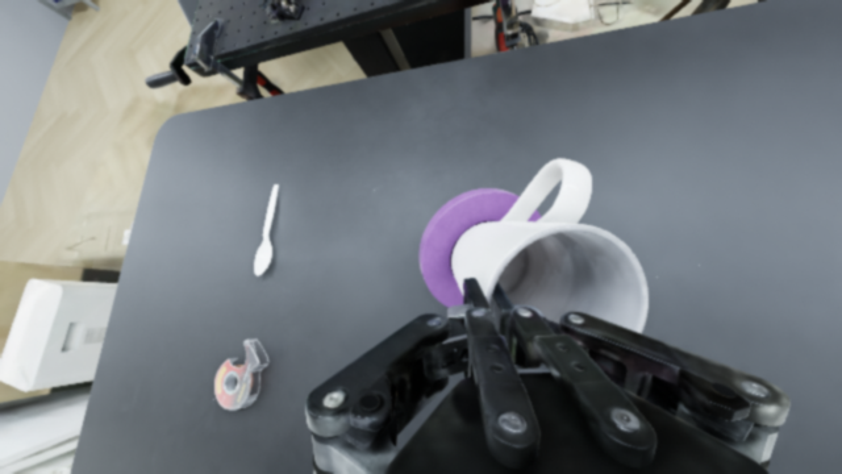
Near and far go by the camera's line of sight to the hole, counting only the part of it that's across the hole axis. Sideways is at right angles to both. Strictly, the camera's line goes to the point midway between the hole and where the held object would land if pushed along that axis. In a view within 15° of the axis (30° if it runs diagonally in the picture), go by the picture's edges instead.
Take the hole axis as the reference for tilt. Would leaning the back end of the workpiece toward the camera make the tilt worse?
Yes
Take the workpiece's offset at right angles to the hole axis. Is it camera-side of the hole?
Yes.
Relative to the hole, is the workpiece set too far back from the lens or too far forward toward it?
Too far forward toward the lens, 3.2 mm.
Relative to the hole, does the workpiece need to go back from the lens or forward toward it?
Back from the lens, 3.2 mm.
